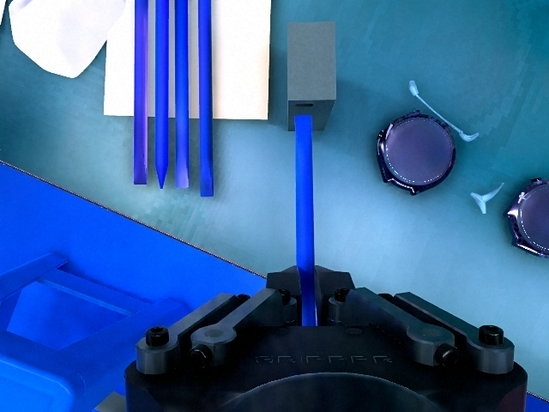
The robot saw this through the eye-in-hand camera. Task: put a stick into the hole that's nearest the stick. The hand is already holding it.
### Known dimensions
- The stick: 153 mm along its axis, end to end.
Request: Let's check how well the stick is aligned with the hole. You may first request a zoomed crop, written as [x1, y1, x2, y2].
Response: [260, 70, 360, 170]
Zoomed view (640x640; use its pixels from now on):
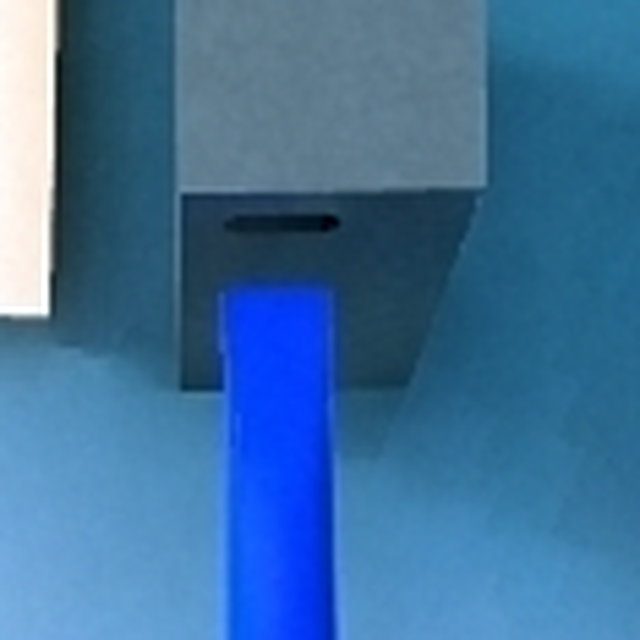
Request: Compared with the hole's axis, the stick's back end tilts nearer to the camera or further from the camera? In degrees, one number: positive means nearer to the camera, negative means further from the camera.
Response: 13
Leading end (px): (276, 289)
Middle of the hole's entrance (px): (281, 224)
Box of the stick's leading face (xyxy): [222, 284, 330, 294]
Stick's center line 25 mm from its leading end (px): (281, 596)
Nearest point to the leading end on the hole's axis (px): (282, 294)
